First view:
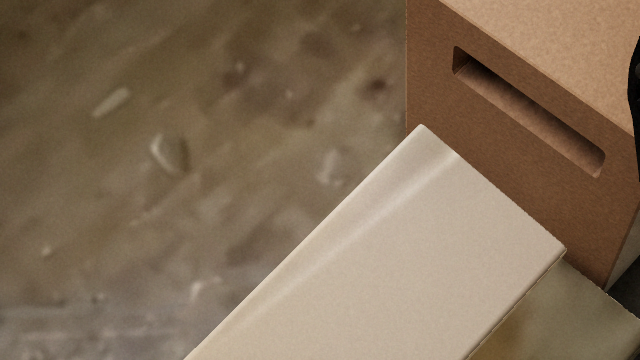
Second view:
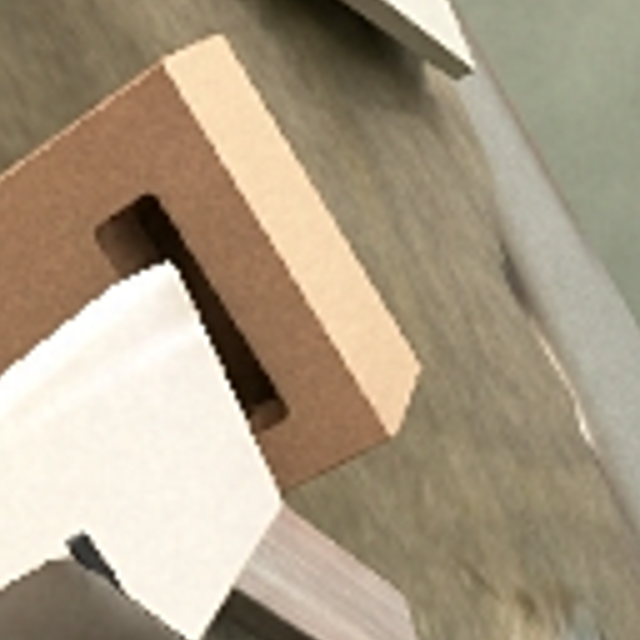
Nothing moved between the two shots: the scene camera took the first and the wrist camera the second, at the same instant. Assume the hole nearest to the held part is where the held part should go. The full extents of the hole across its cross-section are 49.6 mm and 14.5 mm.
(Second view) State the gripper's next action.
Swing the held part's back end 3° right, pivoting on its leading end. Twist it 8° counterclockwise, as seen from its back end. Shift the held part 8.0 mm left and 5.7 mm up in the image. Then guide it straight in.
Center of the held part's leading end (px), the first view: [489, 191]
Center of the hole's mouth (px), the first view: [525, 111]
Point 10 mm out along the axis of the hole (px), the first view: [500, 135]
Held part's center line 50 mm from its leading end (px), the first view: [351, 335]
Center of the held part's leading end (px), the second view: [199, 399]
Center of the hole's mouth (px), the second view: [191, 323]
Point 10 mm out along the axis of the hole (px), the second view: [178, 337]
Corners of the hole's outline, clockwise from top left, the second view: [89, 230], [151, 188], [293, 415], [228, 450]
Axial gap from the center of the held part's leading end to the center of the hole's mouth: 25.7 mm
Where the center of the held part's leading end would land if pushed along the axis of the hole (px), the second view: [231, 356]
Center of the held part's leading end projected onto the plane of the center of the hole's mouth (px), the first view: [554, 125]

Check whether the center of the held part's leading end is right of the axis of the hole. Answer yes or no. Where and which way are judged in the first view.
Yes

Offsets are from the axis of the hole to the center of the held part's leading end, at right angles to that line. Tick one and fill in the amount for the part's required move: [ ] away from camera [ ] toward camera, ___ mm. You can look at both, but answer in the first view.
Away from camera, 5.6 mm

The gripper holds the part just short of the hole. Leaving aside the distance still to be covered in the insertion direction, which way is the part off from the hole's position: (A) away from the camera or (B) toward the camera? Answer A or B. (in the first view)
B
